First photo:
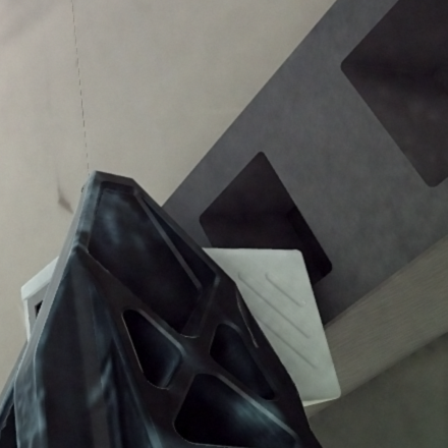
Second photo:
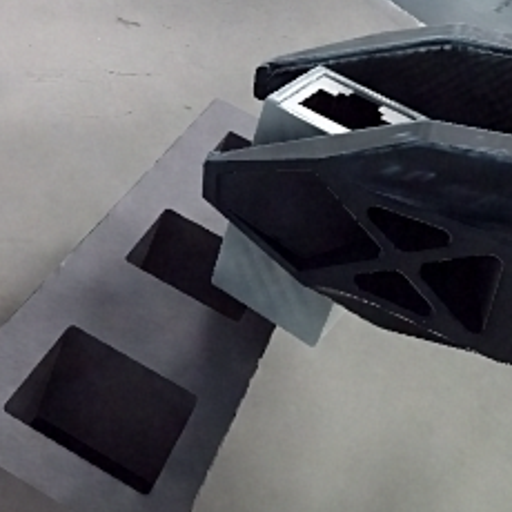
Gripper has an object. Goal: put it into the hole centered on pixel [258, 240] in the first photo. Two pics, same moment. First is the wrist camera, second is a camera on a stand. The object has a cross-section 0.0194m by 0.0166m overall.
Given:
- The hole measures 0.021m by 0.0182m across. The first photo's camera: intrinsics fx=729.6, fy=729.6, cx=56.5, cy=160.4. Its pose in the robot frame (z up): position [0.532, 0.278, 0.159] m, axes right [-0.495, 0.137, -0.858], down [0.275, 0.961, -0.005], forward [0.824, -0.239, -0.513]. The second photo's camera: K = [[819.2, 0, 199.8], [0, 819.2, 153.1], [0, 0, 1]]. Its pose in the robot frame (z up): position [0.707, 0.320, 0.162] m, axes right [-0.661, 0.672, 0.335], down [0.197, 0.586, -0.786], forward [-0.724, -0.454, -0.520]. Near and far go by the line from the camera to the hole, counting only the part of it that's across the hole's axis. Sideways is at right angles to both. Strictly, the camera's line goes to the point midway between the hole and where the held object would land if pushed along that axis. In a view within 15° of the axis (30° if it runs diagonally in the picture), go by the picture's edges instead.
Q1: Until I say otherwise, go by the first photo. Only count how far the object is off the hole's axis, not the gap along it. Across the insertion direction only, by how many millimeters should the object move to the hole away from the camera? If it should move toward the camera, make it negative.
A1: +5.3 mm
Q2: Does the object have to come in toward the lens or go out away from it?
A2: out
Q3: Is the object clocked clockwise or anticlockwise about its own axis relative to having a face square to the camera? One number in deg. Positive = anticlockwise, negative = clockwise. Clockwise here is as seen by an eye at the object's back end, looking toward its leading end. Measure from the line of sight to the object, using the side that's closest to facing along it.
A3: +12
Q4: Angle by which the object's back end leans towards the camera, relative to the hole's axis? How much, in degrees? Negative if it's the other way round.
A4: -6
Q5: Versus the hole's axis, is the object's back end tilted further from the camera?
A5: yes
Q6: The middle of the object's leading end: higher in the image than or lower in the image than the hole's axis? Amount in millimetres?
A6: lower, 13.6 mm
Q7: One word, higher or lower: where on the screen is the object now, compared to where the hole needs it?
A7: lower
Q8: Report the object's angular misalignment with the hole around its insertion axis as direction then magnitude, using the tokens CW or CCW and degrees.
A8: CW 13
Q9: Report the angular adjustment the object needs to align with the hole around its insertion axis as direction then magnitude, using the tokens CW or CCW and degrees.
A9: CCW 13
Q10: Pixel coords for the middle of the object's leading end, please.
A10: (282, 335)
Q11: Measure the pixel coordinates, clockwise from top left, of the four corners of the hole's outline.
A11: (261, 148), (334, 268), (256, 332), (197, 218)
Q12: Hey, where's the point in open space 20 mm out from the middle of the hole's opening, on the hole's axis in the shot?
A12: (154, 248)
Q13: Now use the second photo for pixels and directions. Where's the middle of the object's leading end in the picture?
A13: (285, 290)
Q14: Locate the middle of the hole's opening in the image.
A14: (200, 261)
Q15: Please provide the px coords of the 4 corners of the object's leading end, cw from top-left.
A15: (208, 283), (261, 238), (359, 297), (312, 351)
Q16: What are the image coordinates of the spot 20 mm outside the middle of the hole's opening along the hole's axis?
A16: (243, 168)
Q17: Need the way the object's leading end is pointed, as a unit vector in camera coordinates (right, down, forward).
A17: [-0.21, 0.81, 0.54]
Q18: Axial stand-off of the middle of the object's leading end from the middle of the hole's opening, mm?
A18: 4.0 mm
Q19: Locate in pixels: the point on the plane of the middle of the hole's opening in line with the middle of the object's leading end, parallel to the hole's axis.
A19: (275, 307)
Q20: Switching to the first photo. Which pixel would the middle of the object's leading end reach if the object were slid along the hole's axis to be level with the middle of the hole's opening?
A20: (302, 331)
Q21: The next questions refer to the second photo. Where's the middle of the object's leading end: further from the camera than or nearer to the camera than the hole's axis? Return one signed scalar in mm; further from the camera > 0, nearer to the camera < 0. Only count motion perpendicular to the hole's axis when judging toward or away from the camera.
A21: -1.6
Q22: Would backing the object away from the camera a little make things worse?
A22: No
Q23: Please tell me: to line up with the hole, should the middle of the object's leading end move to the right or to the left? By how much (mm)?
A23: left, 14.5 mm
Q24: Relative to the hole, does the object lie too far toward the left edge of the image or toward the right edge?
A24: It lies too far toward the right edge.
